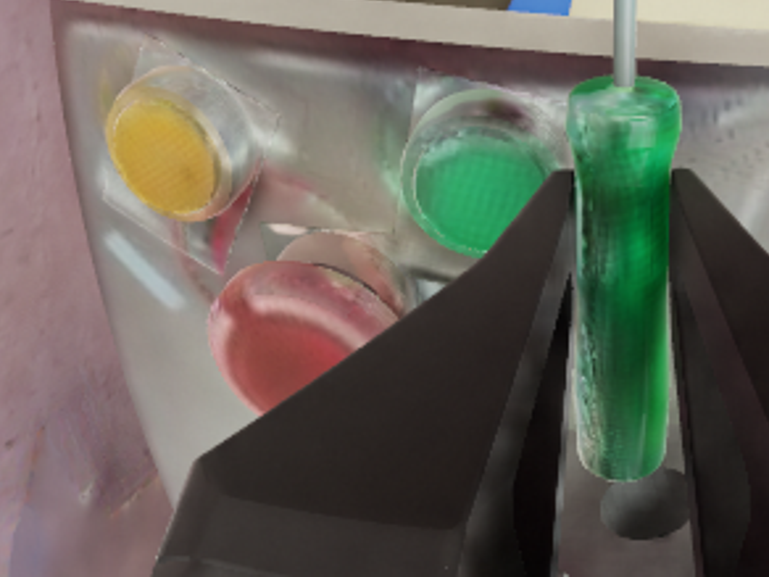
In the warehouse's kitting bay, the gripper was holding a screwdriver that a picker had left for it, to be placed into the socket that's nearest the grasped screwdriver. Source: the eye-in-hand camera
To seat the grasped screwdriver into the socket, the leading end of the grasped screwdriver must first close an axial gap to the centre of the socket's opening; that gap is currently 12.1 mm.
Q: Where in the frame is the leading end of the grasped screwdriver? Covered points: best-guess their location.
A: (621, 464)

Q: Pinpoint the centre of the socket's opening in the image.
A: (649, 502)

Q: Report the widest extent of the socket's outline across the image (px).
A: 100

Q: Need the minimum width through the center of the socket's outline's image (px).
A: 71

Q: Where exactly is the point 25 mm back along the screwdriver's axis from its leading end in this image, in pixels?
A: (622, 364)

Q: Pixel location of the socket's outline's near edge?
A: (662, 537)

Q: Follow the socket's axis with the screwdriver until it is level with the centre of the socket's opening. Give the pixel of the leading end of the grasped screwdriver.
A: (636, 503)

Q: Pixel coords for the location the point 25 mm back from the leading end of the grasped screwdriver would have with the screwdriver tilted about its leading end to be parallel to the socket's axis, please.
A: (587, 367)

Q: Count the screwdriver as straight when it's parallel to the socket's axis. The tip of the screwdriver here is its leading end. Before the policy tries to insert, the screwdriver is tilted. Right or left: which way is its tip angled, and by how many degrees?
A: Left, 13 degrees
